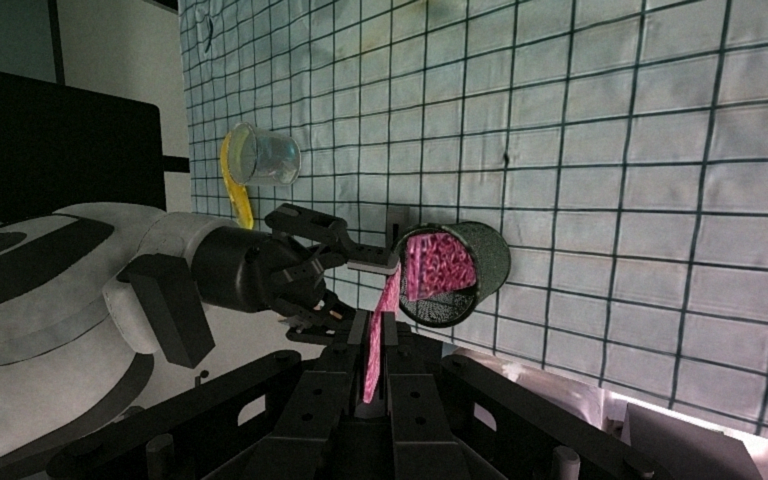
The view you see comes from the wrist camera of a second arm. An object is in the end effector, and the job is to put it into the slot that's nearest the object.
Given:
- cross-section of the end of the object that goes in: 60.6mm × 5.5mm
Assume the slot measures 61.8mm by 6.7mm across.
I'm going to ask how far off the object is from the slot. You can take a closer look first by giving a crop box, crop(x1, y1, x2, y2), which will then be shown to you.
crop(280, 160, 500, 380)
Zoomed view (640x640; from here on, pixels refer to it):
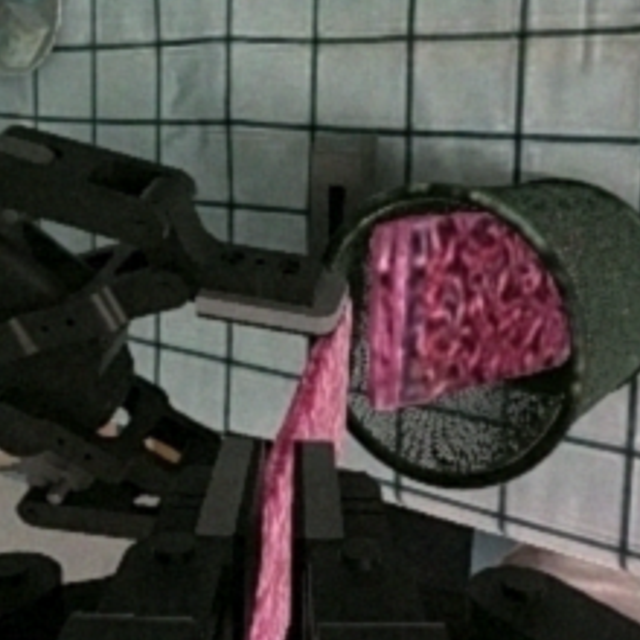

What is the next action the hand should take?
Swing the object's rear end 12° to the right and 15° toward the viewer, pivoting on its leading end. Roll it 3° anticlockwise, as seen from its rear end. Move the object 3 mm to the left and 12 mm toward the viewer. Then guide it straight in.
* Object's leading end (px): (340, 375)
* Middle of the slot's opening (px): (334, 265)
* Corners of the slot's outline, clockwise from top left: (327, 184), (345, 184), (341, 342), (323, 342)
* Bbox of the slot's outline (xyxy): [323, 184, 345, 342]
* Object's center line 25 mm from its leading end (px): (320, 429)
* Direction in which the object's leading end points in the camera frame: [0.25, -0.47, 0.84]
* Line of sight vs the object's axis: 40°
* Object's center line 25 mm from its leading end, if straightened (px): (340, 412)
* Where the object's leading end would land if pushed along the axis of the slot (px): (341, 295)
